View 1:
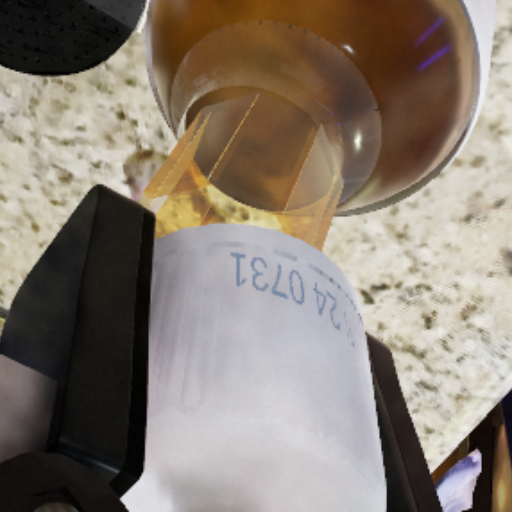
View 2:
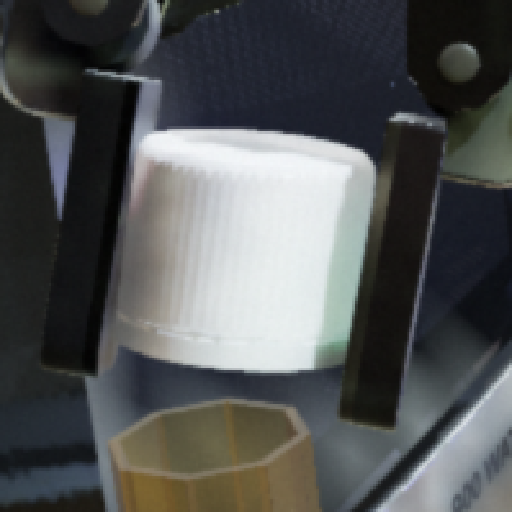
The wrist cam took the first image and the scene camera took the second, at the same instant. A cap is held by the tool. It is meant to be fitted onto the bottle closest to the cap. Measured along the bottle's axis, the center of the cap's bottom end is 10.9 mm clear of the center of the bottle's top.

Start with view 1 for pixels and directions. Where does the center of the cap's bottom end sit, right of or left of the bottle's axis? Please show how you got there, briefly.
Leading end at [231, 326], bottle at [216, 258]
Gap along the axis ≈ 10.9 mm
Pushed straight on, it lands at [256, 268]
Its miss has a component of 41.3 px right
Scale that way ≈ 7.69 px/mm
Offset = 41.3 / 7.69 = 5.4 mm
Answer: Right
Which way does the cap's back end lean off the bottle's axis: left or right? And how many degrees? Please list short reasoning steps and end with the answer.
Leading end at [231, 326]
20 mm back along its center line: [219, 476]
If it were straight, that would be at [168, 468]
The difference has a component of 48.2 px right
At about 10.48 px/mm, that's 48.2 / 10.48 = 4.6 mm
Its back end leans asin(4.6 / 20) = 13° that way, so its leading end points left
Answer: Right, 13 degrees
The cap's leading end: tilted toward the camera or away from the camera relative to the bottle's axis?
Away
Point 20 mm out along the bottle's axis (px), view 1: [158, 370]
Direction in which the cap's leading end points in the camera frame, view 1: [0.07, -0.60, 0.80]
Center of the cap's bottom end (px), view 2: [236, 343]
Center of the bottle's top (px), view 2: [207, 436]
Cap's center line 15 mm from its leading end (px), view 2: [245, 224]
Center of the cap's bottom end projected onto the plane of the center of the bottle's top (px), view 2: [247, 424]
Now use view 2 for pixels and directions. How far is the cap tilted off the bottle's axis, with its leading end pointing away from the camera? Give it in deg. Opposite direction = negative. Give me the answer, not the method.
-7
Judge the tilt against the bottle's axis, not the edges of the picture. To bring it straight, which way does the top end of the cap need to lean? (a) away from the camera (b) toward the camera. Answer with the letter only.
b
